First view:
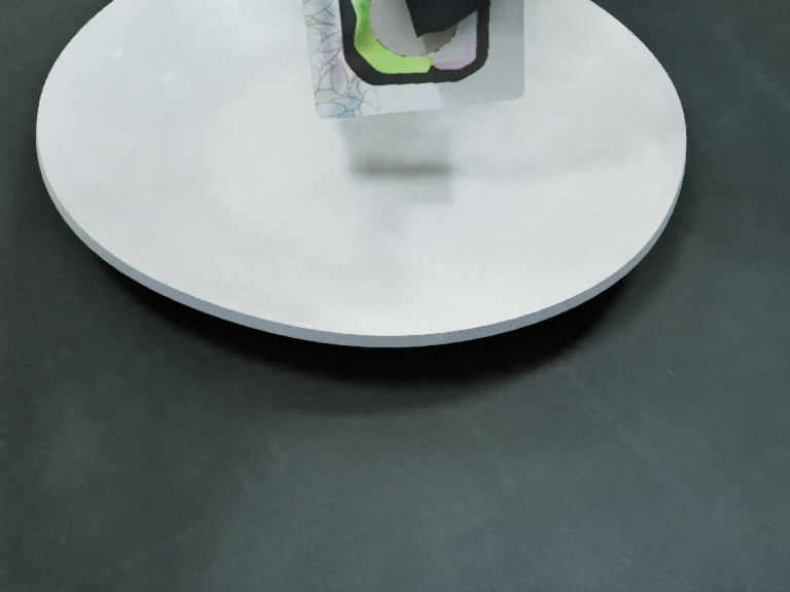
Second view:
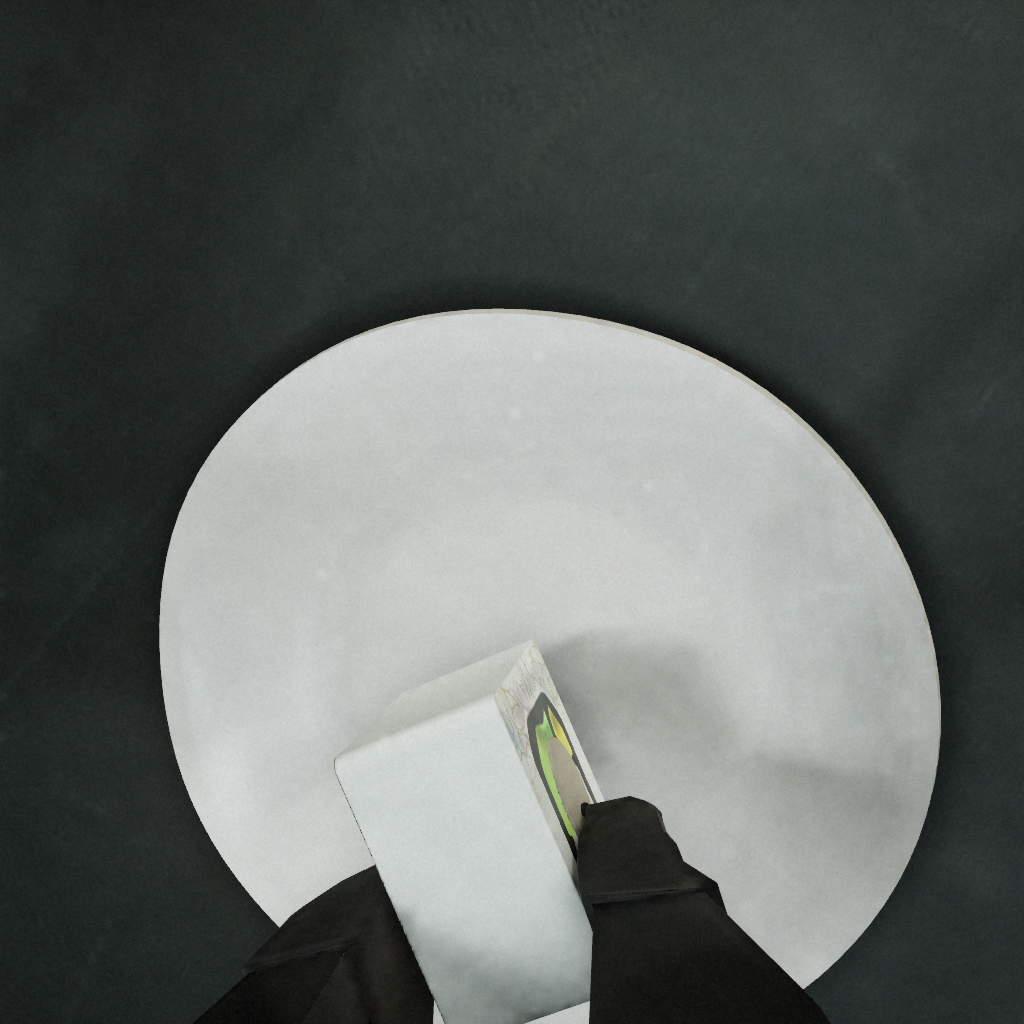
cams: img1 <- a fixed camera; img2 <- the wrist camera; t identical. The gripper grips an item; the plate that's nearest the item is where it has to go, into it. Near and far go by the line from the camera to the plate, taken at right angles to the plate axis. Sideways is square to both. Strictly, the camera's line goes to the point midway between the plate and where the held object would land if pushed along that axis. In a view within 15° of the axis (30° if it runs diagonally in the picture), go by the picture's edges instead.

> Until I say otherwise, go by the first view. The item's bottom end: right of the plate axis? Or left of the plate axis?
right

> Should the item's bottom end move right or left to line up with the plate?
left

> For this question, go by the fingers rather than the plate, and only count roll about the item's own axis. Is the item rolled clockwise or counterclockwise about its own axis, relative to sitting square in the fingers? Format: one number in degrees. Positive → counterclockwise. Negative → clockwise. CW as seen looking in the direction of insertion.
9

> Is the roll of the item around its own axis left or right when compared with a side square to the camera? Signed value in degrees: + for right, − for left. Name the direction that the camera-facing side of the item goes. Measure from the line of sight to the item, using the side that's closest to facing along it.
4

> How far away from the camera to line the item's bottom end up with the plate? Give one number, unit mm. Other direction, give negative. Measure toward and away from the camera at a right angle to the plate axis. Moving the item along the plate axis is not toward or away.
0

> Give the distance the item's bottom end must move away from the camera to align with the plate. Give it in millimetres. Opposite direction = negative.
0

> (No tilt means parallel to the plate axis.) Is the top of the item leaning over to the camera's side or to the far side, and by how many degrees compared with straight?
To the far side, 8 degrees.

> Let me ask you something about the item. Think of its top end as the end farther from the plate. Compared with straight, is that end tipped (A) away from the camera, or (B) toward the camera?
A

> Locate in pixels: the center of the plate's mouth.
[367, 101]

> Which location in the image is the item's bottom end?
[415, 83]

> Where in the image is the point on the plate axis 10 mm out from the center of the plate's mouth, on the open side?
[370, 57]

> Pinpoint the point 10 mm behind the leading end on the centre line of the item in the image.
[411, 33]

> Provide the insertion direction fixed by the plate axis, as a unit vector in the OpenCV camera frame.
[-0.06, 0.70, 0.72]

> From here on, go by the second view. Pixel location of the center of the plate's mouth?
[512, 711]

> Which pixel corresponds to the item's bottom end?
[519, 779]

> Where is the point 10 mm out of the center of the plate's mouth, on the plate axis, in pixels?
[495, 739]

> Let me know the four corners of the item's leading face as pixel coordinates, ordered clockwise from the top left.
[405, 690], [533, 637], [634, 869], [504, 917]

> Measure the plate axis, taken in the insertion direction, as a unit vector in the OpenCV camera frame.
[0.24, -0.24, 0.94]

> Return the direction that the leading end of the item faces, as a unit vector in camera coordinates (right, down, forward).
[0.15, -0.07, 0.99]

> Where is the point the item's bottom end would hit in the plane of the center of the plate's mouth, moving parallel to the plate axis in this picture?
[527, 763]

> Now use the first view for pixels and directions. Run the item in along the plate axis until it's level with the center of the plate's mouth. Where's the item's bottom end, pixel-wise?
[412, 105]

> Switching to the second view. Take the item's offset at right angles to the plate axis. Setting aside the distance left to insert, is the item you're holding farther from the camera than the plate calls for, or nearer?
Farther

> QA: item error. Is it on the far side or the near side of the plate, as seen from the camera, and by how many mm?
Far side, 6 mm
